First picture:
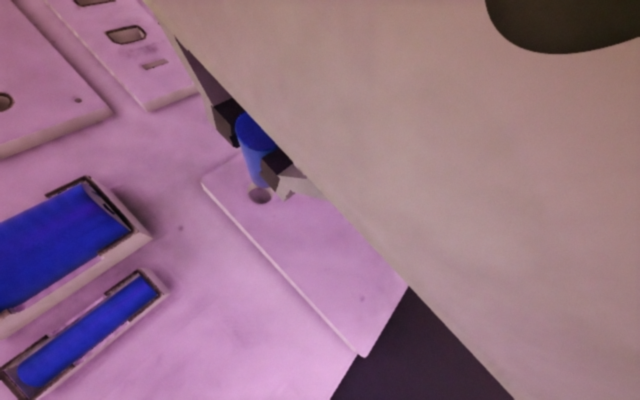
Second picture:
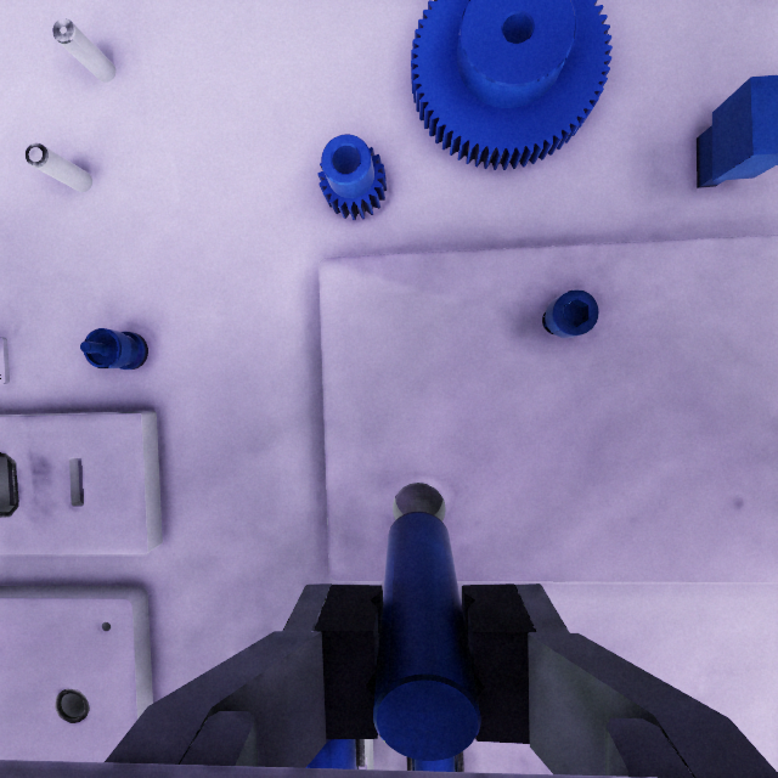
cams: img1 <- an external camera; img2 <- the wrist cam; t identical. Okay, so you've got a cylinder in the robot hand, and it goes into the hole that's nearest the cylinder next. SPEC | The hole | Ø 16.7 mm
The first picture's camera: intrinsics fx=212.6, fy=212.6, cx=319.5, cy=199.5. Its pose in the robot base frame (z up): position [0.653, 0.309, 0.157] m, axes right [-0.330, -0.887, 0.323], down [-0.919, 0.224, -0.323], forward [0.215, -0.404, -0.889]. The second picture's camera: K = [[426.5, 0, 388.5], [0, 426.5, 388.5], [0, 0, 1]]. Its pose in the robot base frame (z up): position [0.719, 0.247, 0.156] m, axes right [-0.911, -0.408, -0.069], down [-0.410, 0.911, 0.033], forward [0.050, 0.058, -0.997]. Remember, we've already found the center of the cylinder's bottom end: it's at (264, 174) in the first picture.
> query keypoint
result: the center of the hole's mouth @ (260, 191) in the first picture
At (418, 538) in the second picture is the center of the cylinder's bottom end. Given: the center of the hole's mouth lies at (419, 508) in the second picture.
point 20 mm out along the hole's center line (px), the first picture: (263, 179)
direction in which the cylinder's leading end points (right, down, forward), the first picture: [-0.21, 0.20, 0.96]
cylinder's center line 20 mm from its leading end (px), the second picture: (420, 589)
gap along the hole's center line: 26 mm
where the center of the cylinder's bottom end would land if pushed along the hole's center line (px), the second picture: (418, 507)
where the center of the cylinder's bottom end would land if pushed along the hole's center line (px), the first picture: (261, 191)
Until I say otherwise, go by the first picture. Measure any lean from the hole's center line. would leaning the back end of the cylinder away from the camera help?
yes
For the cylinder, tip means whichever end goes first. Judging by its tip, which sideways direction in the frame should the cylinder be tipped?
Left
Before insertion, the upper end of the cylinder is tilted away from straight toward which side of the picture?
Left
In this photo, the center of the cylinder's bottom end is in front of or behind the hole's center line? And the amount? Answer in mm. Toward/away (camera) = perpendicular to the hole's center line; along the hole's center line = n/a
0 mm
